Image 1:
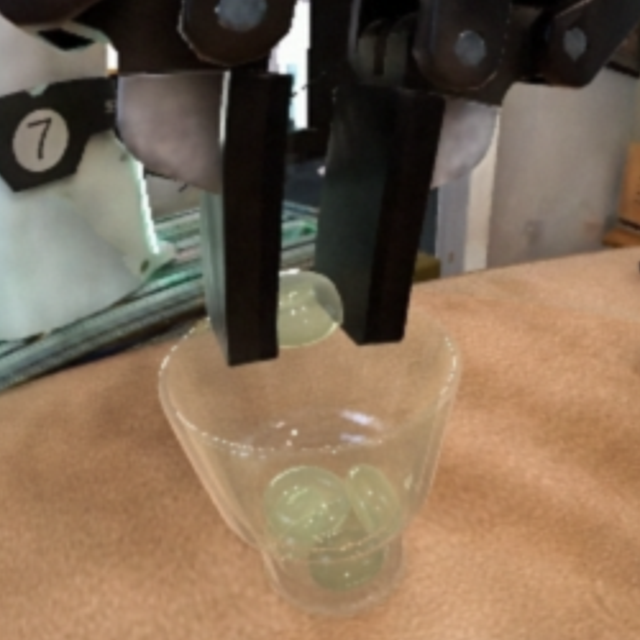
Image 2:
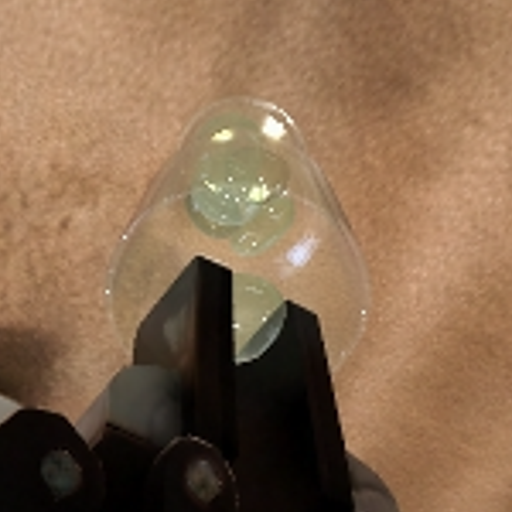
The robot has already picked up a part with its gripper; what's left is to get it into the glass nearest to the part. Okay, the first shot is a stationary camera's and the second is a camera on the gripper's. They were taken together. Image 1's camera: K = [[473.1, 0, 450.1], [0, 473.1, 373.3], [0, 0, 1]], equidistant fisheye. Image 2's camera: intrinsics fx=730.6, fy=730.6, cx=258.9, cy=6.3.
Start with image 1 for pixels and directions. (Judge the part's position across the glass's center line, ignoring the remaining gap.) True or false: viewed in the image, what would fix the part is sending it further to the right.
True
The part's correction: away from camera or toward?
Toward the camera.
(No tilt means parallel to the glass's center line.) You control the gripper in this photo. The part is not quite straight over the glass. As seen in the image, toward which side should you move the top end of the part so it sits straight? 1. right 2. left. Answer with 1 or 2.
2
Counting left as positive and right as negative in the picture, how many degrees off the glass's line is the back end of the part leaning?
-3°
